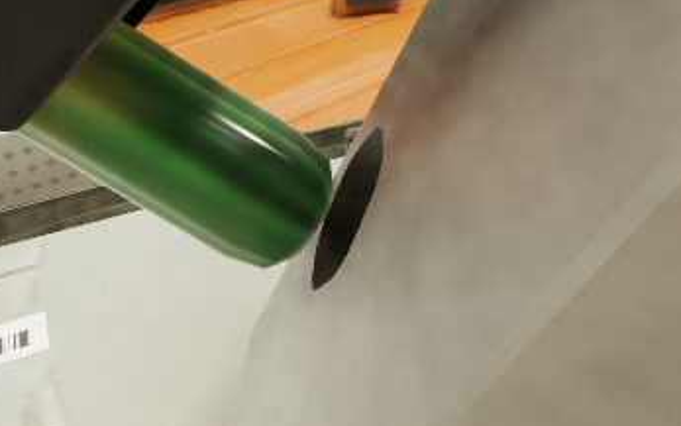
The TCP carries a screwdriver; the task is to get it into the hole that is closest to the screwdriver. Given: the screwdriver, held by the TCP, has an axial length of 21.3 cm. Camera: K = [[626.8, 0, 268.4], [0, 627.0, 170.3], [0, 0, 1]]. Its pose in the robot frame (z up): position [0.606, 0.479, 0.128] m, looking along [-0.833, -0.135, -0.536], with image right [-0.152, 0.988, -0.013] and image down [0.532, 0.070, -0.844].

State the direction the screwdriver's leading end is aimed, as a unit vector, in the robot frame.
[0.09, 0.87, -0.49]
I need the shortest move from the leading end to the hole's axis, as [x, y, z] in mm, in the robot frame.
[-0.4, 1.5, 3.7]
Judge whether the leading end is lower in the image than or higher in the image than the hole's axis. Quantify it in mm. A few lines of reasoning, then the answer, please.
Leading end at (316, 226), hole at (345, 208)
Gap along the axis ≈ 2.3 mm
Pushed straight in, it lands at (332, 233)
Its miss has a component of 28.0 px down in the image
Scale that way ≈ 7.97 px/mm
Offset = 28.0 / 7.97 = 3.5 mm
Final answer: Lower, 3.5 mm
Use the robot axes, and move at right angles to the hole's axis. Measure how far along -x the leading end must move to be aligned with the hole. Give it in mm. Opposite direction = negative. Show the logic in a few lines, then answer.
Move down in the image ≈ -3.5 mm, along [0.58, -0.30, -0.76]
Move farther from the camera ≈ -2.0 mm, along [-0.82, -0.21, -0.54]
x: -3.5 × 0.58 + -2.0 × -0.82 = -0.4 mm
Final answer: 0.4
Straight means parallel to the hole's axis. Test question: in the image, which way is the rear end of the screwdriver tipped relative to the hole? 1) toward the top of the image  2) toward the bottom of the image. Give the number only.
1
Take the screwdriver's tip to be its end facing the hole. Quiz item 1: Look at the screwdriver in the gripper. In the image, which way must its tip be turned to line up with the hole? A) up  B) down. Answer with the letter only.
A
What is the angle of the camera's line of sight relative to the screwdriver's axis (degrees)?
80 degrees
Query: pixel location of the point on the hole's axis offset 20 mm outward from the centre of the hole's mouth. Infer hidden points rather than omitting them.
(195, 147)
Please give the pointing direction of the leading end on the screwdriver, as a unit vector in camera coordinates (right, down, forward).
[0.85, 0.52, 0.07]
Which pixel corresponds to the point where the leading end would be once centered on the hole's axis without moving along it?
(329, 201)
